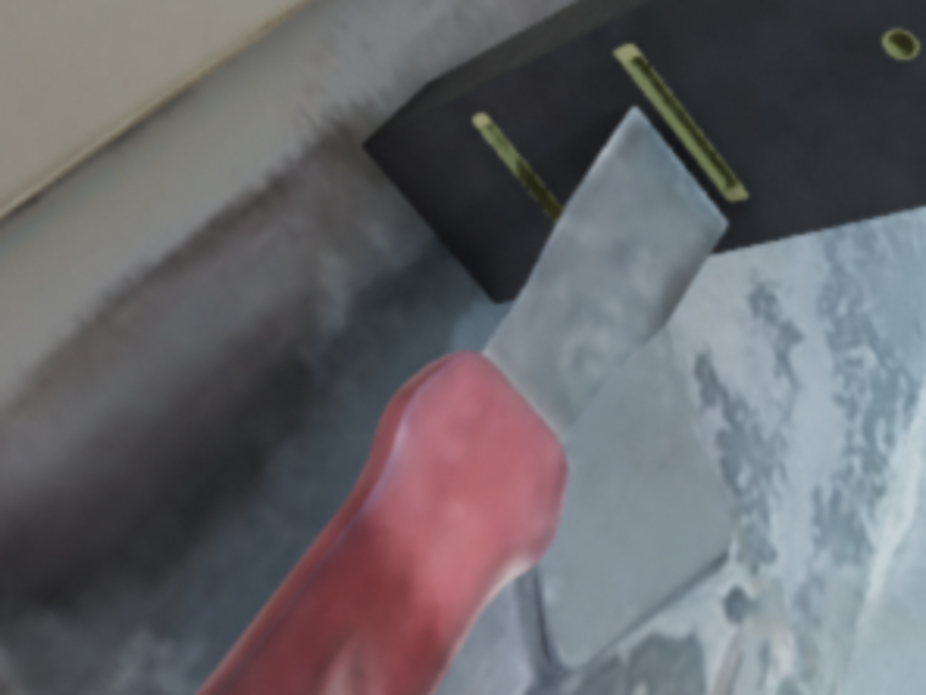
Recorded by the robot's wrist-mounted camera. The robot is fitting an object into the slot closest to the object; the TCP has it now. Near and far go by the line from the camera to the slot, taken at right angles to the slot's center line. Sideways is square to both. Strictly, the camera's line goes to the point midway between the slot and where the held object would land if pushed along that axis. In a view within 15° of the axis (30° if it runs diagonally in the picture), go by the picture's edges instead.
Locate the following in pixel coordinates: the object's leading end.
(681, 163)

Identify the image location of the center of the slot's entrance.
(682, 124)

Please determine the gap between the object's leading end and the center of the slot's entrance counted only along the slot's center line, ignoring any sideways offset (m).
0.0055 m

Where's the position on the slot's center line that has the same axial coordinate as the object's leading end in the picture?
(669, 143)

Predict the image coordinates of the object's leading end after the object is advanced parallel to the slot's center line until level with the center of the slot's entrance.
(693, 145)

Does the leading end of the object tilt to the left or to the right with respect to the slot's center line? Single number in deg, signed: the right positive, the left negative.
0.9

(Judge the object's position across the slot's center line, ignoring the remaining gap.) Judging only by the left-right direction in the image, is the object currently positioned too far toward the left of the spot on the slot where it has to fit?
No

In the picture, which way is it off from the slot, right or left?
right

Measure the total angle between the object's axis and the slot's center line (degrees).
0.9°
